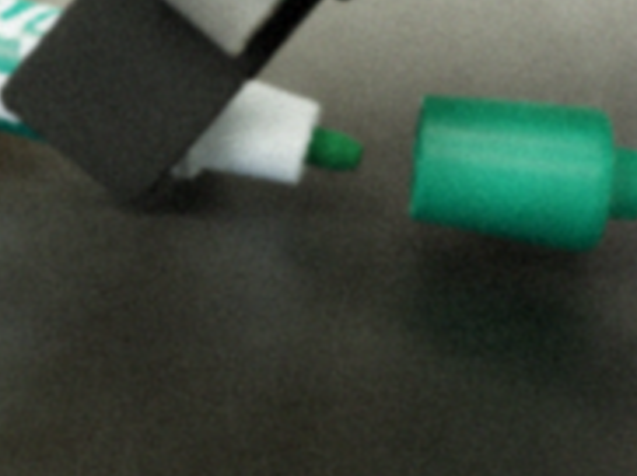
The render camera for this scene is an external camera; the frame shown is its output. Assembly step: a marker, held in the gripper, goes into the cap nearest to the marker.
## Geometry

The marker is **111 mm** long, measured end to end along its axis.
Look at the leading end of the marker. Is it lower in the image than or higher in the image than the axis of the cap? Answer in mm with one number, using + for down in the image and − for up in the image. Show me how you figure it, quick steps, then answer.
Leading end at [361, 158], cap at [416, 156]
Gap along the axis ≈ 7.0 mm
Pushed straight in, it lands at [413, 164]
Its miss has a component of 8.3 px down in the image
Scale that way ≈ 7.78 px/mm
Offset = 8.3 / 7.78 = 1.1 mm
So: 1.1
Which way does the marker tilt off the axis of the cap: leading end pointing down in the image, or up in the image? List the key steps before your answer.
Leading end at [361, 158]
10 mm back along its center line: [288, 138]
If it were straight, that would be at [285, 150]
The difference has a component of 11.6 px up in the image
At about 7.57 px/mm, that's 11.6 / 7.57 = 1.5 mm
Its back end leans asin(1.5 / 10) = 9° that way, so its leading end points down in the image
So: Down
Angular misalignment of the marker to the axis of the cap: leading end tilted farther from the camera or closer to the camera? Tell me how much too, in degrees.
1° closer
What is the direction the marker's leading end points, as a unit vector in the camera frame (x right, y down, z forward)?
[0.97, 0.26, -0.02]
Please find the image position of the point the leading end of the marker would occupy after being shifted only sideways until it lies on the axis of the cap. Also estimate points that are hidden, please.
[361, 150]
